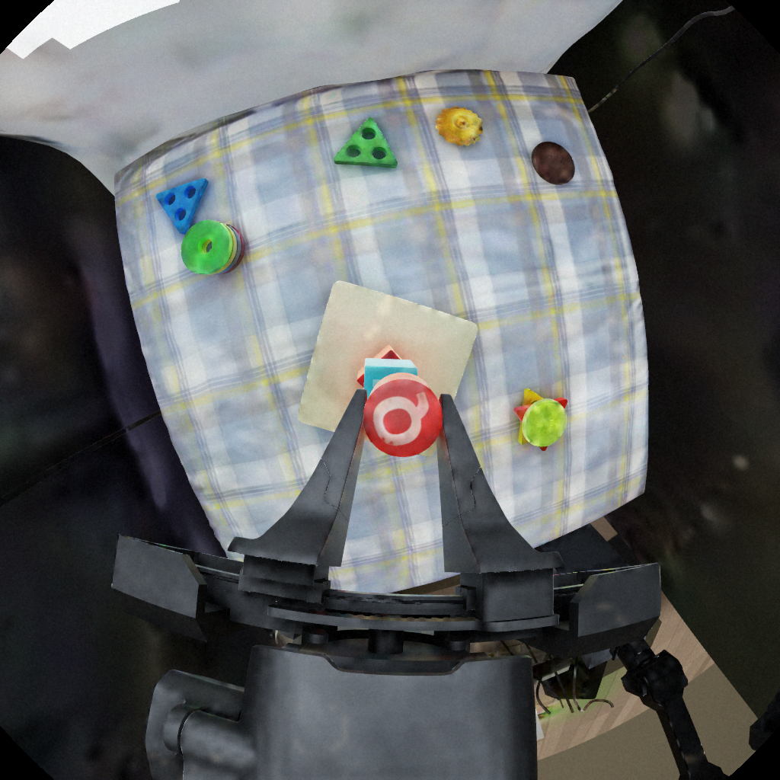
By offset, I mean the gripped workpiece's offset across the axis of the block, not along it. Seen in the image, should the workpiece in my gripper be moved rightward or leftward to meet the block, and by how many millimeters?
Leftward, 3.3 mm

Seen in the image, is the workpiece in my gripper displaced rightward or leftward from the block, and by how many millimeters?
Rightward, 3.3 mm

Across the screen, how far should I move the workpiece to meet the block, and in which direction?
3.3 mm to the left

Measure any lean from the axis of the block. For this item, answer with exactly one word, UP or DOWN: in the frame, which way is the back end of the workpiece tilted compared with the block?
UP

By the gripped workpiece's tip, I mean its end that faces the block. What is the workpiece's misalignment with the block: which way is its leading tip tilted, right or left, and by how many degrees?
Right, 4 degrees

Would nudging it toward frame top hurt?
Yes

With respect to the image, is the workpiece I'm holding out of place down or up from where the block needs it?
up

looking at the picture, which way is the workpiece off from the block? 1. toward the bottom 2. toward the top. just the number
2
